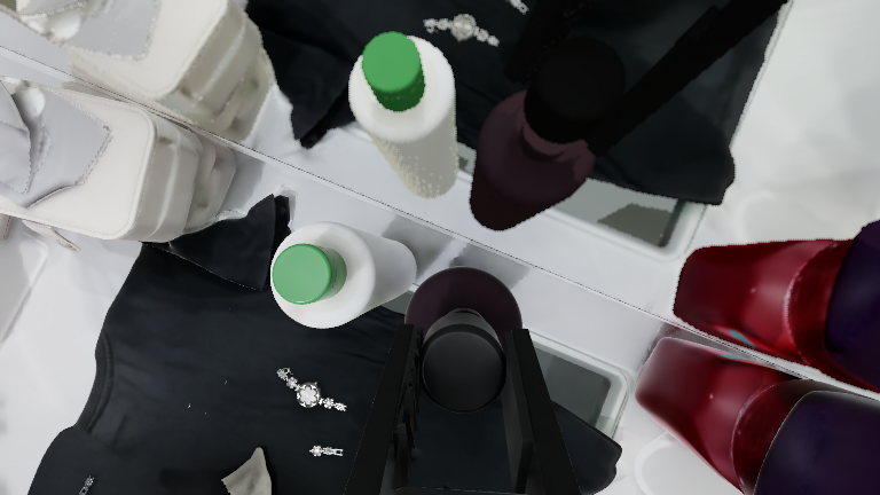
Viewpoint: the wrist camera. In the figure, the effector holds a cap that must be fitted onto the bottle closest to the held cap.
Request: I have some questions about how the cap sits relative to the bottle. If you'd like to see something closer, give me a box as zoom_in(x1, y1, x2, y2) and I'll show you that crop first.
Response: zoom_in(390, 290, 510, 410)
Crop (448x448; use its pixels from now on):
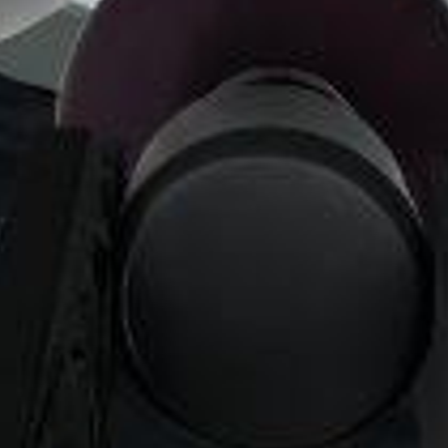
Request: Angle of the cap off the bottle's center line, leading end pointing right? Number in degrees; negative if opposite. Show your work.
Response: Leading end at (266, 225)
20 mm back along its center line: (268, 289)
If it were straight, that would be at (269, 277)
The difference has a component of 0.3 px left
At about 9.81 px/mm, that's 0.3 / 9.81 = 0.0 mm
Its rear end leans asin(0.0 / 20) = 0° that way
=> 0
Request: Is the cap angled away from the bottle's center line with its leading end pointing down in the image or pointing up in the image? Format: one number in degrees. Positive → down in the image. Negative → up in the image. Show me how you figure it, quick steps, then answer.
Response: Leading end at (266, 225)
20 mm back along its center line: (268, 289)
If it were straight, that would be at (269, 277)
The difference has a component of 12.0 px down in the image
At about 9.94 px/mm, that's 12.0 / 9.94 = 1.2 mm
Its rear end leans asin(1.2 / 20) = 3° that way, so its leading end points up in the image
=> -3
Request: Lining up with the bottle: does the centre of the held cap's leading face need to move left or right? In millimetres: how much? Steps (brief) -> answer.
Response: Leading end at (266, 225), bottle at (277, 175)
Gap along the axis ≈ 18.9 mm
Pushed straight on, it lands at (265, 187)
Its miss has a component of 11.9 px left
Scale that way ≈ 7.49 px/mm
Offset = 11.9 / 7.49 = 1.6 mm
=> right, 1.6 mm
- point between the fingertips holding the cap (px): (267, 241)
